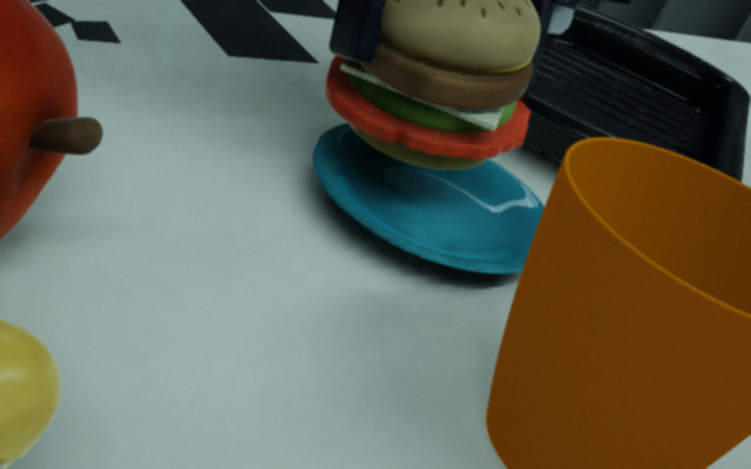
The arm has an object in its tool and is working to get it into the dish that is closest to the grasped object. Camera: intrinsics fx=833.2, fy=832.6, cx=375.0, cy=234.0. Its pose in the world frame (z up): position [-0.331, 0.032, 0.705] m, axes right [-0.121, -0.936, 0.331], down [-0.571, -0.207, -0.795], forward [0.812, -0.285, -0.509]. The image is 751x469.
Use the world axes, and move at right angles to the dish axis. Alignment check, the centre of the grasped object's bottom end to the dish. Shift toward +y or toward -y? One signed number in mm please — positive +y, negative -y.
-8.4
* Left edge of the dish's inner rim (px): [328, 141]
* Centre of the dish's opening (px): [437, 188]
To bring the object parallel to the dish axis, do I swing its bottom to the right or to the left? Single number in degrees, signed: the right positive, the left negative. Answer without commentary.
-5.5
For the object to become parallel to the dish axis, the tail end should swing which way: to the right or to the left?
Right
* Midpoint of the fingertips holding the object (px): [427, 94]
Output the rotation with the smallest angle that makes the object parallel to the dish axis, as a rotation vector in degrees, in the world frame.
[6, 1, 0]
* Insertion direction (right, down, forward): [-0.33, 0.79, 0.51]
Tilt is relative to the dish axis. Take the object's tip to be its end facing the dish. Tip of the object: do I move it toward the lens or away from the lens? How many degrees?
Toward the lens, 3.5°
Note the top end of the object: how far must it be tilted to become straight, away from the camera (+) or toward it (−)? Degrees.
3.5°
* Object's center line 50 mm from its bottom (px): [454, 10]
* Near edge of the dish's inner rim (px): [416, 244]
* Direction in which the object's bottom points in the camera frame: [-0.23, 0.80, 0.56]
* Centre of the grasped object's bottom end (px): [418, 131]
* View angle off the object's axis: 63.8 degrees
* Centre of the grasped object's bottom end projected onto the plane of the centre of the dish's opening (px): [408, 155]
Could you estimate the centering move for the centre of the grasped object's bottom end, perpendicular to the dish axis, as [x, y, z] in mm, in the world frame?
[-21.7, -8.4, 0.0]
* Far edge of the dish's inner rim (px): [454, 144]
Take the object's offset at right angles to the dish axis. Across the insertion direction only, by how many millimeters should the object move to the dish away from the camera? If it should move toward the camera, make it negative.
-17.3 mm
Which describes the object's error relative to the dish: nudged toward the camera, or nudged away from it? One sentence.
It's nudged away from the camera.
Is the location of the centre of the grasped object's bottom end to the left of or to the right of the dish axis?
Left
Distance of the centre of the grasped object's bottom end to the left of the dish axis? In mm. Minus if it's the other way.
15.6
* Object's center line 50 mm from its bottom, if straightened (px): [467, 13]
